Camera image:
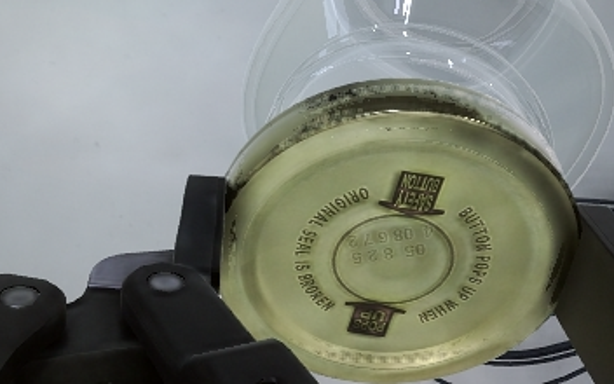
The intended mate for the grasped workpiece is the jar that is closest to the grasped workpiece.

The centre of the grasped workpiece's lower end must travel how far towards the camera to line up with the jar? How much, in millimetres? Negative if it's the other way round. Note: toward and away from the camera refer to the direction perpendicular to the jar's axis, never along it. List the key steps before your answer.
Leading end at (388, 224), jar at (397, 189)
Gap along the axis ≈ 13.3 mm
Pushed straight on, it lands at (395, 189)
Its miss has a component of 0.5 px further from the camera
Scale that way ≈ 4.29 px/mm
Offset = 0.5 / 4.29 = 0.1 mm
Answer: 0.1

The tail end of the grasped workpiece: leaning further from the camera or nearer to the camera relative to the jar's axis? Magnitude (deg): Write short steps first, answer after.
Leading end at (388, 224)
10 mm back along its center line: (394, 261)
If it were straight, that would be at (381, 254)
The difference has a component of 5.2 px further from the camera
At about 4.64 px/mm, that's 5.2 / 4.64 = 1.1 mm
Its tail end leans asin(1.1 / 10) = 6° that way, so its leading end points nearer to the camera
Answer: further, 6°

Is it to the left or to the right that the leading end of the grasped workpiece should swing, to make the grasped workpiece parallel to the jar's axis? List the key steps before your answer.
Leading end at (388, 224)
10 mm back along its center line: (394, 261)
If it were straight, that would be at (381, 254)
The difference has a component of 14.0 px to the right
At about 5.7 px/mm, that's 14.0 / 5.7 = 2.5 mm
Its tail end leans asin(2.5 / 10) = 14° that way, so its leading end points to the left
Answer: right
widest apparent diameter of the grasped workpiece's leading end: 354 px
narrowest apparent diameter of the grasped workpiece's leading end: 266 px
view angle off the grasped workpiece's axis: 41°
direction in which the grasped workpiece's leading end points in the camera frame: [0.04, -0.55, 0.84]
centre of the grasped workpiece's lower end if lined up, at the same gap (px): (389, 224)
